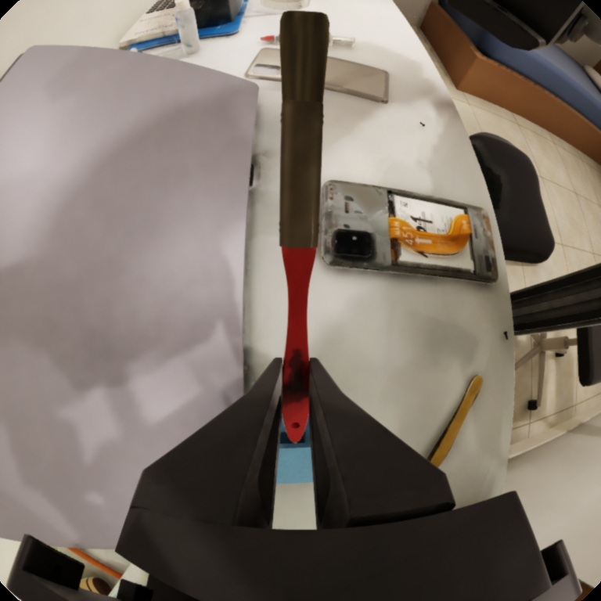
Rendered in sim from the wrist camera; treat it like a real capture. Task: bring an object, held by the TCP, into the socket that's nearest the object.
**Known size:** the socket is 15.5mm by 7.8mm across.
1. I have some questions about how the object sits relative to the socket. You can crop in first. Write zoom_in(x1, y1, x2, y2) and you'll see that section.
zoom_in(240, 370, 350, 480)
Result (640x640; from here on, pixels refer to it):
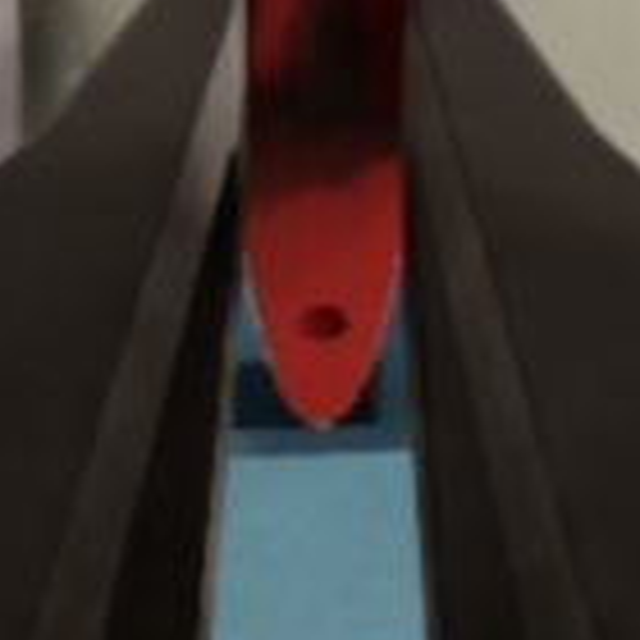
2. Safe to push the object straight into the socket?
Not yet. Move the object 1.8 mm to the left and 3.1 mm away from the viewer. Then slide it straight in.
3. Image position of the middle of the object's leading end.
(319, 405)
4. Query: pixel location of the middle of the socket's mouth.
(299, 393)
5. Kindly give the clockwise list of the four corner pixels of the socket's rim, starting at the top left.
(209, 362), (382, 357), (392, 423), (212, 430)
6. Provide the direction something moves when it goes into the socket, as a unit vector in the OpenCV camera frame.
[-0.05, 0.91, 0.41]
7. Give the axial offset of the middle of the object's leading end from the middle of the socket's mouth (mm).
2.3 mm
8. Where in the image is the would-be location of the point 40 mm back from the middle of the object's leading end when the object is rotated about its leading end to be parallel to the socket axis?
(338, 58)
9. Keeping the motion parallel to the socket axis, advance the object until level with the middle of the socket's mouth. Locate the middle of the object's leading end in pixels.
(318, 421)
